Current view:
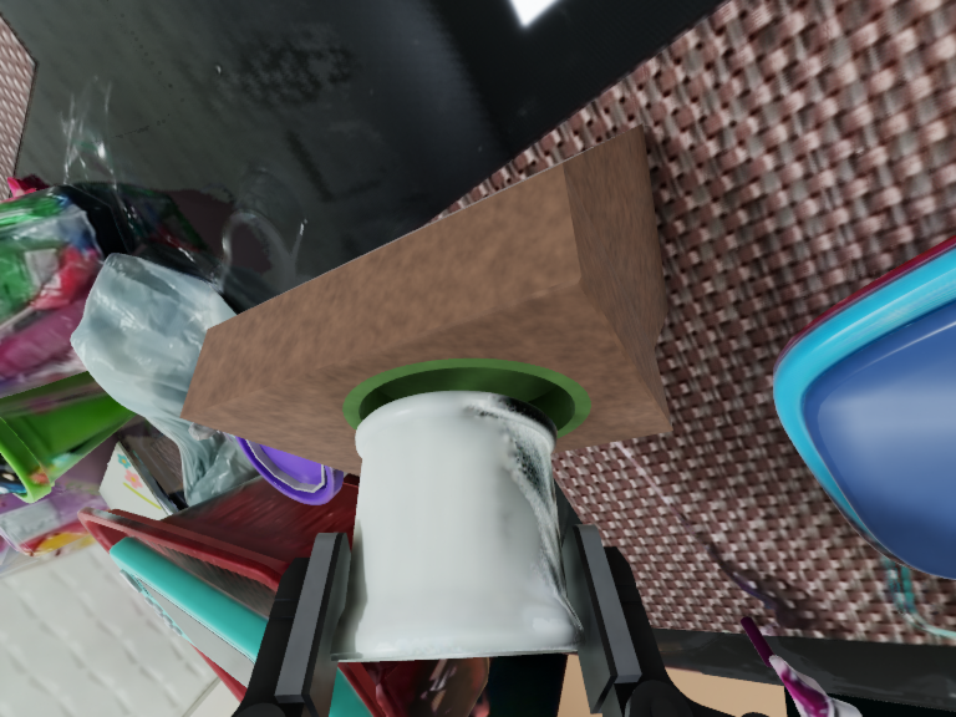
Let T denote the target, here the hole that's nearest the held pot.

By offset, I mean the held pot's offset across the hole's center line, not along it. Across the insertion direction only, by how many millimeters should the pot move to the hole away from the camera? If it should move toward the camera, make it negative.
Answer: -9.2 mm
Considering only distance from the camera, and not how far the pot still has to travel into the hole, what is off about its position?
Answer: It is too far from the camera
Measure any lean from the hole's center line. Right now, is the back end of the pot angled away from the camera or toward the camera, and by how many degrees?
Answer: Toward the camera, 4 degrees
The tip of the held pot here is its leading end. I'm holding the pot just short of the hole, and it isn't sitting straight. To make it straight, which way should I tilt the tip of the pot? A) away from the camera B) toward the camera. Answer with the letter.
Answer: B
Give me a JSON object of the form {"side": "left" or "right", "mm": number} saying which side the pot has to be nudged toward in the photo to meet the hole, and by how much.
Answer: {"side": "right", "mm": 3.4}
